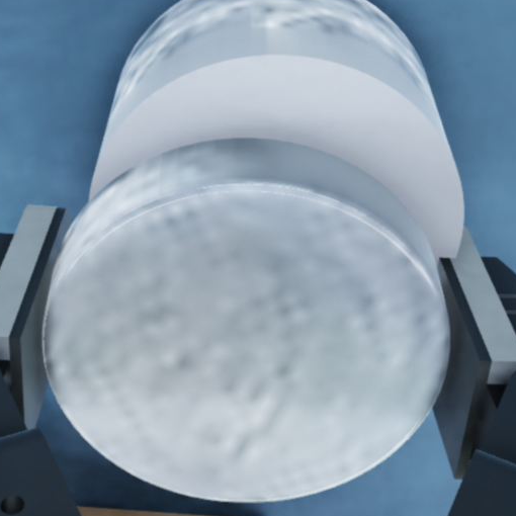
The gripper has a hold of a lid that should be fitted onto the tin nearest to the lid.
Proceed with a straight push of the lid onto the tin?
Not yet. Shift the lid 5 mm right and 13 mm toward the camera. Then push it straight on.
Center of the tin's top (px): [273, 225]
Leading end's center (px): [243, 308]
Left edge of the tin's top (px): [87, 224]
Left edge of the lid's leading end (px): [51, 309]
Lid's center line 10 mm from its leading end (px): [244, 349]
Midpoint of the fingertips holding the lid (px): [241, 264]
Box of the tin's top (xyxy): [89, 54, 465, 369]
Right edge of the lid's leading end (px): [439, 307]
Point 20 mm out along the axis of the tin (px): [275, 306]
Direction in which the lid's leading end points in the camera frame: [0.03, -0.46, 0.89]
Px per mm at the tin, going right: 6.4
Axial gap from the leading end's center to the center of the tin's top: 4 mm
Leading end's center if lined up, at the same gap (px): [274, 240]
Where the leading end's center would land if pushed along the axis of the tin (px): [244, 293]
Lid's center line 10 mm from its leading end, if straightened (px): [243, 350]
